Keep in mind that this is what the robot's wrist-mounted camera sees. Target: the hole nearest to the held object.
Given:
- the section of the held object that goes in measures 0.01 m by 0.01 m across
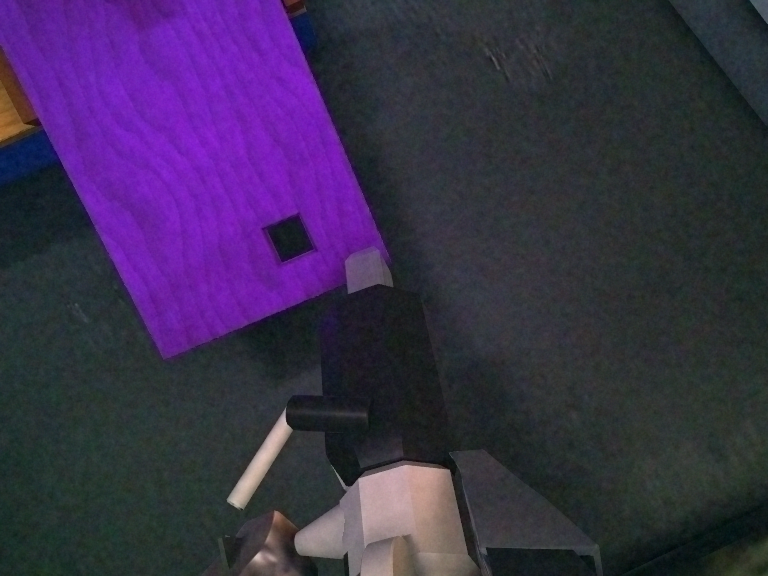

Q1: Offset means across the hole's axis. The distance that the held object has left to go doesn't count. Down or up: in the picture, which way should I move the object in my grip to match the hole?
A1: up
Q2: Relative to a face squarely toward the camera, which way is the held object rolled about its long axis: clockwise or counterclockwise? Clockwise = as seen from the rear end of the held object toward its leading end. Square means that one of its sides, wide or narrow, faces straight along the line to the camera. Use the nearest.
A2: Counterclockwise
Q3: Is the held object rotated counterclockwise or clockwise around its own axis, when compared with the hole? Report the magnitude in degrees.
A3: 0°
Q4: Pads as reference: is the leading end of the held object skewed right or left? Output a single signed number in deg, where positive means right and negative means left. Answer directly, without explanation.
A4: 1
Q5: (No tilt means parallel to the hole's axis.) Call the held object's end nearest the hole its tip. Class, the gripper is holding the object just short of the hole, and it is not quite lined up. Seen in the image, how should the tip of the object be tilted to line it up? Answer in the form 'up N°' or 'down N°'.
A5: down 35°
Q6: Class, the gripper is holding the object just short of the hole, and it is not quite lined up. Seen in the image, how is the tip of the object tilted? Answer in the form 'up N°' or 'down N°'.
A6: up 35°
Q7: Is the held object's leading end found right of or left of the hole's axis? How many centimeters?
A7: 2.23 cm right
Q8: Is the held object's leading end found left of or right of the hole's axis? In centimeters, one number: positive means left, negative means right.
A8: -2.23
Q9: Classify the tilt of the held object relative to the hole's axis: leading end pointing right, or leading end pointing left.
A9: Left
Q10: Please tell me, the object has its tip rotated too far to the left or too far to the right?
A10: Too far to the left.
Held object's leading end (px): [366, 258]
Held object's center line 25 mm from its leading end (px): [376, 326]
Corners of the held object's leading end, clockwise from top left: [347, 253], [375, 243], [385, 263], [358, 272]
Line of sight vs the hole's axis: 10°
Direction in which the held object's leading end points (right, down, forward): [-0.12, -0.71, 0.70]
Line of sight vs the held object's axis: 43°
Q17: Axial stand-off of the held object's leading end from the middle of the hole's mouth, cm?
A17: Can't tell exactly when looking along the axis: roughly 0.00 to 0.90 cm. A side view would settle it.
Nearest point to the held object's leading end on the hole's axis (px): [285, 242]
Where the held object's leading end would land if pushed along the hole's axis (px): [366, 255]
